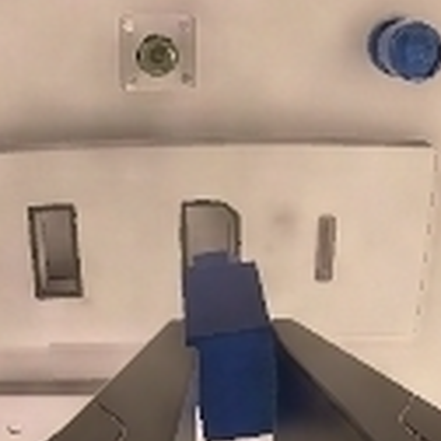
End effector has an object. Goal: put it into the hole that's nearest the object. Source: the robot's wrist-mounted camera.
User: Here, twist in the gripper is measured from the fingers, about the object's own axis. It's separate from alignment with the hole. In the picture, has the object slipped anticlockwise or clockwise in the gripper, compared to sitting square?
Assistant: anticlockwise
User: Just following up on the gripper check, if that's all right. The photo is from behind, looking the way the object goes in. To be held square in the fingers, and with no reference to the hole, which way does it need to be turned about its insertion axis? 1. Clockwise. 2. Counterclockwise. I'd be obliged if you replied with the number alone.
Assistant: 1
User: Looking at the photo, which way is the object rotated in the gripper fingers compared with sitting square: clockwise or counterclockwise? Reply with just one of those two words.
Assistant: counterclockwise
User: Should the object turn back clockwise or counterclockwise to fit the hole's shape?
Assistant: clockwise
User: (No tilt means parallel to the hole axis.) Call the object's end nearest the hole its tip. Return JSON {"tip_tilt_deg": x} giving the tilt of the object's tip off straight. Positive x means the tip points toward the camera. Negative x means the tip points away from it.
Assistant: {"tip_tilt_deg": 9}
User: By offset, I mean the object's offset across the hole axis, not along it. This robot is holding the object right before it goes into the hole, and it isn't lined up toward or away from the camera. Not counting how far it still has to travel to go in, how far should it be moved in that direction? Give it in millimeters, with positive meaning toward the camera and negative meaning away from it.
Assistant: -6.1 mm
